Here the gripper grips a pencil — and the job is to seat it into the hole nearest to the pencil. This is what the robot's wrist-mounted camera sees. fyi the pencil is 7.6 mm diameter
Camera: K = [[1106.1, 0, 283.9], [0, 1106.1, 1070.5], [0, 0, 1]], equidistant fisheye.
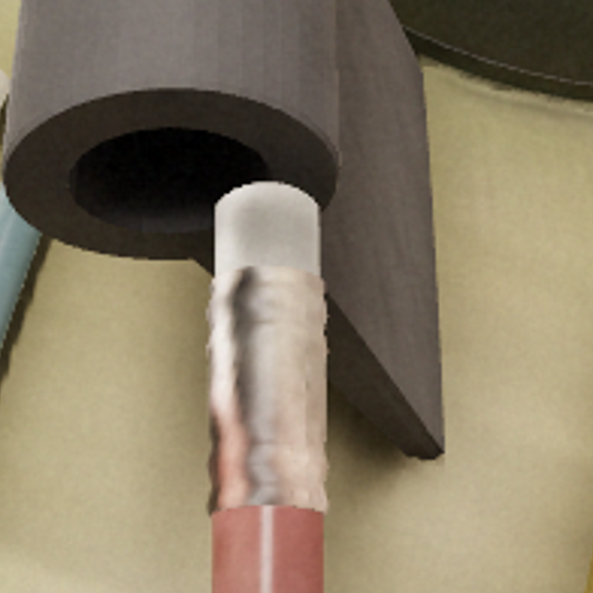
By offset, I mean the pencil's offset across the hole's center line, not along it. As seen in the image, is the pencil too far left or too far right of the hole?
Too far right
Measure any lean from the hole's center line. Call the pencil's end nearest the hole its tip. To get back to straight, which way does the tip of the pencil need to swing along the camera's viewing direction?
Away from the camera
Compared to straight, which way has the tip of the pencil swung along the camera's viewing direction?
Toward the camera
